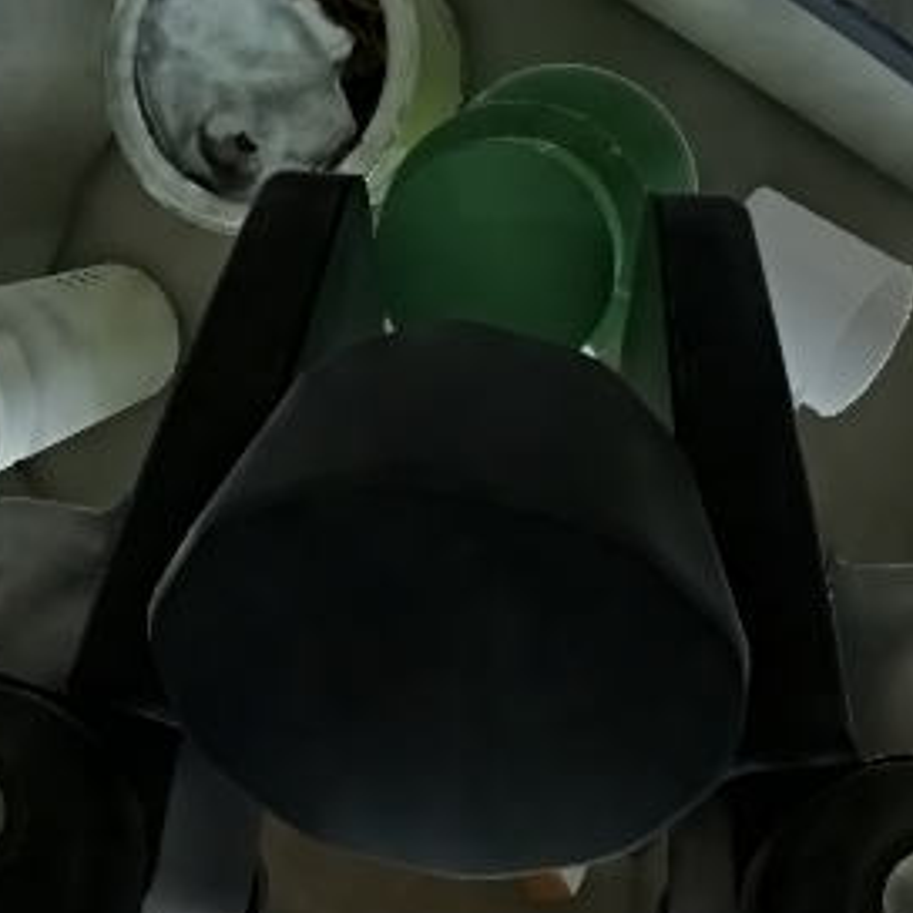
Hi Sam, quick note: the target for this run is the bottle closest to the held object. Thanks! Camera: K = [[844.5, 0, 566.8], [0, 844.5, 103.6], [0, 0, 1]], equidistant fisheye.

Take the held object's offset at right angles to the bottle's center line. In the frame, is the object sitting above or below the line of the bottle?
Below

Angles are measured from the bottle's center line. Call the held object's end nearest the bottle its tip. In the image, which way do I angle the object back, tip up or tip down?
Tip down

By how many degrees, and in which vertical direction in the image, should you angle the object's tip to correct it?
8° down

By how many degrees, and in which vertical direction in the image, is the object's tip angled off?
8° up

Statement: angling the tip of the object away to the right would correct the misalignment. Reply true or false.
true

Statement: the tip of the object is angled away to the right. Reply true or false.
false

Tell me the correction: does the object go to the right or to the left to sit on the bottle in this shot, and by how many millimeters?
To the left, 3.2 millimeters

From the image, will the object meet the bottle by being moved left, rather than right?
Yes

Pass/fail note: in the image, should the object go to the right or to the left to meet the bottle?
To the left
